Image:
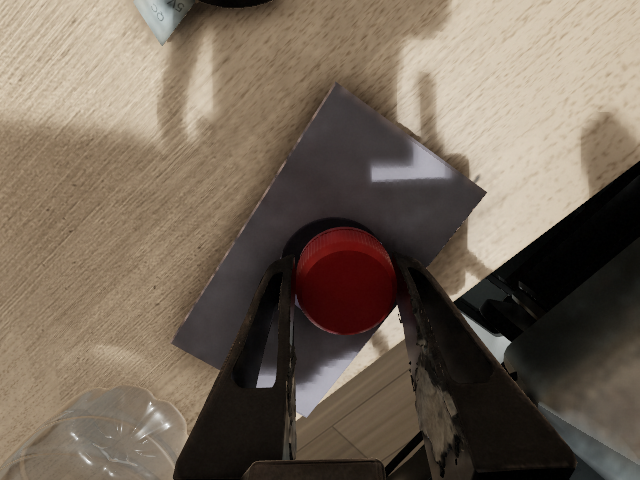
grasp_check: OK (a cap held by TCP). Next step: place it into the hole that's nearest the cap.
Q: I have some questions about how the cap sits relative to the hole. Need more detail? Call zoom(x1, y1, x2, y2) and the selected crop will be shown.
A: zoom(250, 130, 510, 390)
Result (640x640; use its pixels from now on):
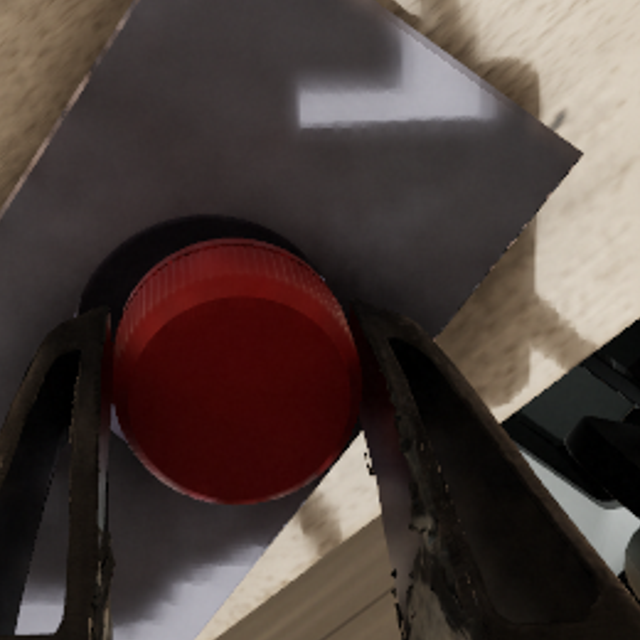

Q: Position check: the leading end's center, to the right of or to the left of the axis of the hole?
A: Right

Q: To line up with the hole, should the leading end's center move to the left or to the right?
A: Left

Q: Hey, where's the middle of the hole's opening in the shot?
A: (205, 345)

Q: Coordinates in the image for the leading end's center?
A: (230, 347)

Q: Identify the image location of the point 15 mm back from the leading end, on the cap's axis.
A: (238, 394)

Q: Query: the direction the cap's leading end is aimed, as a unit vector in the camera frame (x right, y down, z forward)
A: [0.00, -0.29, 0.96]

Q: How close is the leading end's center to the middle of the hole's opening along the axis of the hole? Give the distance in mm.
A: 1.5 mm

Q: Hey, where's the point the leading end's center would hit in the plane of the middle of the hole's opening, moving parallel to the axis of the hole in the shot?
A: (229, 343)
